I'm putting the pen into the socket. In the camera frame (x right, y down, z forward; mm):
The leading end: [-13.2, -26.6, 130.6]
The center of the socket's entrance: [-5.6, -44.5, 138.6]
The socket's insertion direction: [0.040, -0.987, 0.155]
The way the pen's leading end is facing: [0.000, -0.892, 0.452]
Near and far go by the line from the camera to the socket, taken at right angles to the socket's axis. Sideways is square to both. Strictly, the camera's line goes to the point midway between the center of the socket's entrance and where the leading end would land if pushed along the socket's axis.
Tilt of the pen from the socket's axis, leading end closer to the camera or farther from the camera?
farther

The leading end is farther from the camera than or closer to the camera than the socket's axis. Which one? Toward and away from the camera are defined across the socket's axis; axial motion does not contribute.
closer

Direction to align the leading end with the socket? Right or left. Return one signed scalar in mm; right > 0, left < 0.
7.3
